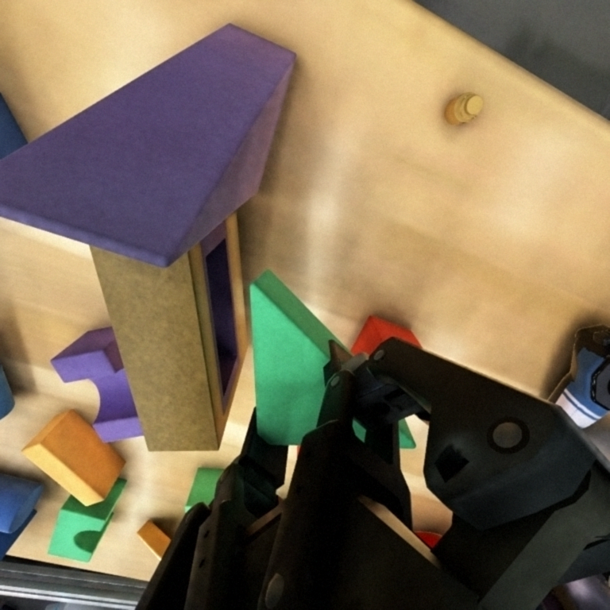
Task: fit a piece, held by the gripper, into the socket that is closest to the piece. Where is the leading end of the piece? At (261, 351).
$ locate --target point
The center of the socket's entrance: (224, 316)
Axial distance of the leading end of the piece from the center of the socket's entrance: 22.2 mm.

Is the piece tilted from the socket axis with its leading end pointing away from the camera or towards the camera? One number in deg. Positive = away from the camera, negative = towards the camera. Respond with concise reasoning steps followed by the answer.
If it were straight, the piece would be seen about 83° from end-on
It's seen about 80° from end-on
Its rear end leans 83 - 80 = 3° towards the camera, so its leading end points away from the camera
Final answer: +3
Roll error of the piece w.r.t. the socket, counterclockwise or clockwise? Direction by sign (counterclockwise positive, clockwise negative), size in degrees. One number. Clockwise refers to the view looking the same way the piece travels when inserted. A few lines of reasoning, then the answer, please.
Across its leading end, its midline runs from (257, 275) to (264, 419)
Matched to the socket, that would run from (255, 278) to (266, 411)
So it's rolled about 9° clockwise
Final answer: -9
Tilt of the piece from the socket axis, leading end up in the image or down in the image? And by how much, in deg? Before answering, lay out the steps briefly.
Leading end at (261, 351)
50 mm back along its center line: (367, 353)
If it were straight, that would be at (365, 351)
The difference has a component of 1.7 px down in the image
At about 2.13 px/mm, that's 1.7 / 2.13 = 0.8 mm
Its rear end leans asin(0.8 / 50) = 1° that way, so its leading end points up in the image
Final answer: Up, 1 degree
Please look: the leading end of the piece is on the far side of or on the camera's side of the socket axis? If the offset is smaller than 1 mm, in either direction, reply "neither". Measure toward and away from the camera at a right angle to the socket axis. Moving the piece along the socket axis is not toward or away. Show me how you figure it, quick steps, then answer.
Leading end at (261, 351), socket at (224, 316)
Gap along the axis ≈ 22.2 mm
Pushed straight in, it lands at (214, 352)
Its miss has a component of 9.4 px towards the camera
Scale that way ≈ 0.51 px/mm
Offset = 9.4 / 0.51 = 18.4 mm
Final answer: Camera's side
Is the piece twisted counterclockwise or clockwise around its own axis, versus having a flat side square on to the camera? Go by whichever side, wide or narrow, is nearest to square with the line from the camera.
Counterclockwise
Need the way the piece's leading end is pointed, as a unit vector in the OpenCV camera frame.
[-1.00, -0.01, 0.05]
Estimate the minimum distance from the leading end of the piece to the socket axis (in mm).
25.9 mm
